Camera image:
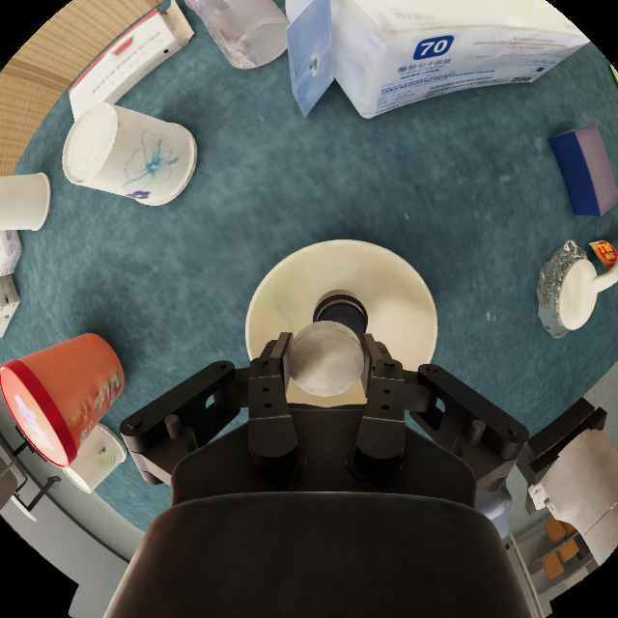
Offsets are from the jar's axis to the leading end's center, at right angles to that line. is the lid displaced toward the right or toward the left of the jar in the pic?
toward the left
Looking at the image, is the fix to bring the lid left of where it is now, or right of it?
The fix is to bring it right.
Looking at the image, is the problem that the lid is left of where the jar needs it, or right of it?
It's left of it.
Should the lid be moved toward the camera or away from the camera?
toward the camera
